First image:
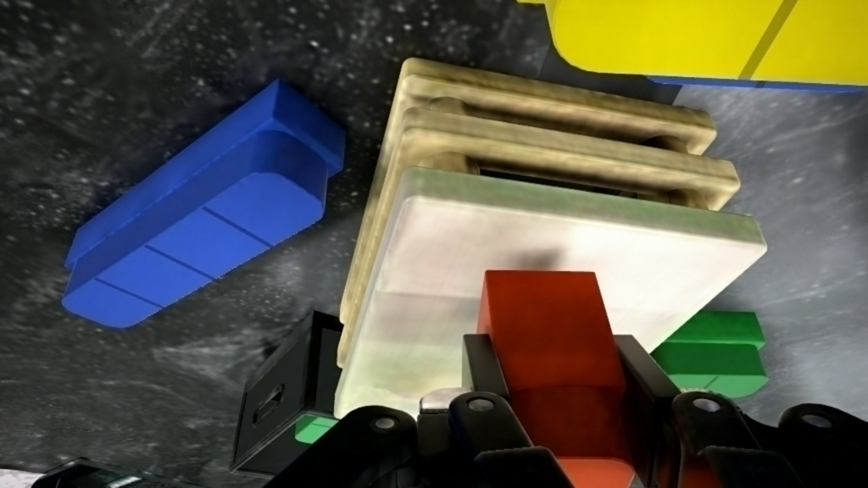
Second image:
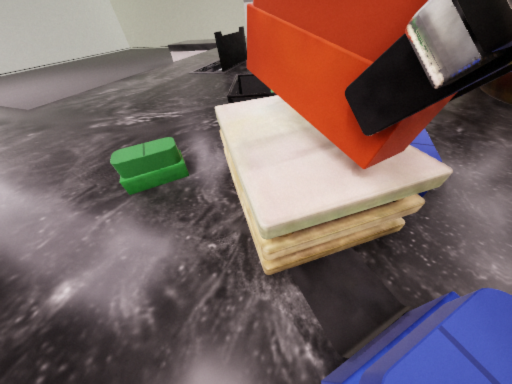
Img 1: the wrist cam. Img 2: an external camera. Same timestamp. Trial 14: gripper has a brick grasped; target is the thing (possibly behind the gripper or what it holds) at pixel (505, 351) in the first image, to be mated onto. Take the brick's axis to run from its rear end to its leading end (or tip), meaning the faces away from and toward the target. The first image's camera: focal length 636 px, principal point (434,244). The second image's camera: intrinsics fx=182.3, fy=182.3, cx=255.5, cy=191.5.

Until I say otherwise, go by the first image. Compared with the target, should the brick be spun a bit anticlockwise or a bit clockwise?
clockwise
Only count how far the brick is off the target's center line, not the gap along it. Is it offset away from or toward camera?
Toward
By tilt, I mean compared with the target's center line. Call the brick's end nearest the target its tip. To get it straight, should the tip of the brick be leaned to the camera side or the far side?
Lean it 11° to the camera side.
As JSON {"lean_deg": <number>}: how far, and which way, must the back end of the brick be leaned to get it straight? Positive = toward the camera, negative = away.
{"lean_deg": -11}
